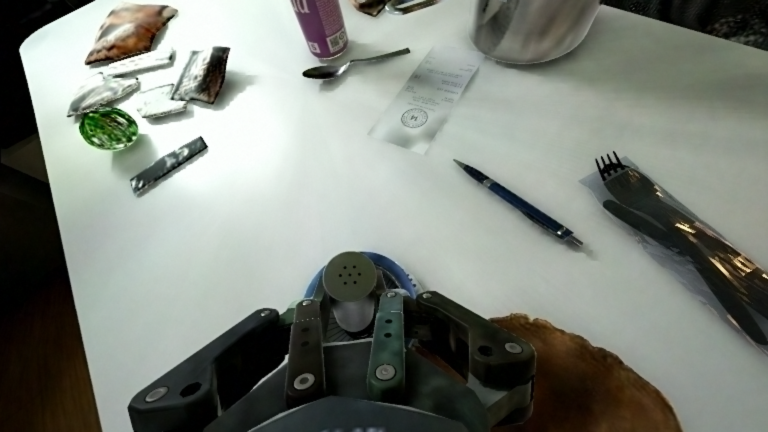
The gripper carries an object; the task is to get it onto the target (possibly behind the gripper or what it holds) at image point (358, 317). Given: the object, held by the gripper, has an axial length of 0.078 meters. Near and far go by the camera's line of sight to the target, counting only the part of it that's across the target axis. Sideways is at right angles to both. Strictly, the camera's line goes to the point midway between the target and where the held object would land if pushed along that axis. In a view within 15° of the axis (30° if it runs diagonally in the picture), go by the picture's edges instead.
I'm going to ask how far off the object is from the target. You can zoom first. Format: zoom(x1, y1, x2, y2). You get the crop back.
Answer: zoom(280, 210, 420, 350)
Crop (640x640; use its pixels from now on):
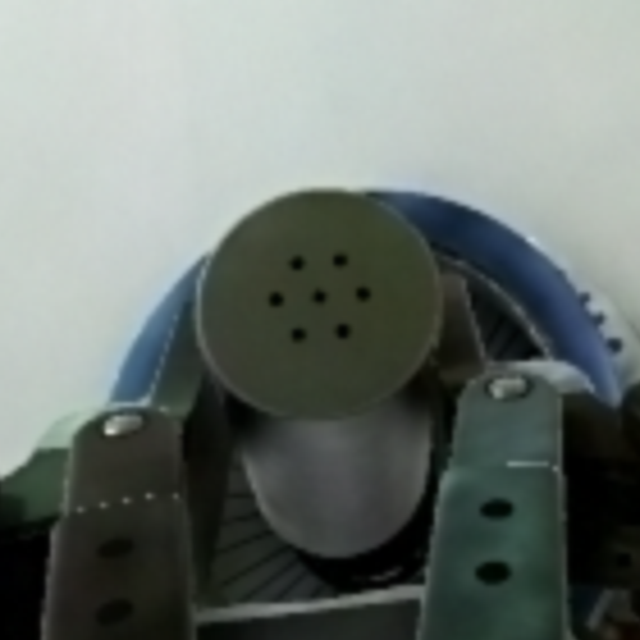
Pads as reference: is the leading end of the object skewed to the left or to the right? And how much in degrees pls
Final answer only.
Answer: Left, 1°
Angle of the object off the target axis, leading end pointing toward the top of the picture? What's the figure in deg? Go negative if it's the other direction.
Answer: -12
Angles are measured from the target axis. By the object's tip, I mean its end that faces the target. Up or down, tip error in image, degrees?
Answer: Down 12°
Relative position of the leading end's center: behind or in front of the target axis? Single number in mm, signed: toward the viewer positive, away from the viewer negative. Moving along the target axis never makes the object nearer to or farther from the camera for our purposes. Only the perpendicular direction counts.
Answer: -4.1
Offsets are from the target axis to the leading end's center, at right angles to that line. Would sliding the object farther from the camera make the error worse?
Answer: Yes
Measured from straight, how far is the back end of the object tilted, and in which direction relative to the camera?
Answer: 8°, toward the camera
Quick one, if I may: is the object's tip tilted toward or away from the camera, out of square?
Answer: Away
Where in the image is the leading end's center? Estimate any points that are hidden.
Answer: (340, 463)
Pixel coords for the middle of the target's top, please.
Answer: (360, 490)
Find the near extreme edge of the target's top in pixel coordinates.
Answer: (432, 526)
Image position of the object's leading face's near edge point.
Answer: (417, 504)
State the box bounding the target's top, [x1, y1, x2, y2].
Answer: [281, 406, 440, 579]
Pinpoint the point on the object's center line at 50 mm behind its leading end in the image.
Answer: (329, 370)
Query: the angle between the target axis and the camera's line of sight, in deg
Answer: 15°
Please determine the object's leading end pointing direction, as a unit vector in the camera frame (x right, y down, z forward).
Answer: [-0.06, 0.57, 0.82]
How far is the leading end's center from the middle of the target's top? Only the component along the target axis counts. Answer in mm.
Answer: Can't tell exactly when looking along the axis: about 0 to 15 mm. A look from the side would settle it.
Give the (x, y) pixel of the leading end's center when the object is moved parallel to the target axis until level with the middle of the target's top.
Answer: (347, 466)
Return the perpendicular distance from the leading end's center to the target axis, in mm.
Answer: 4.8 mm
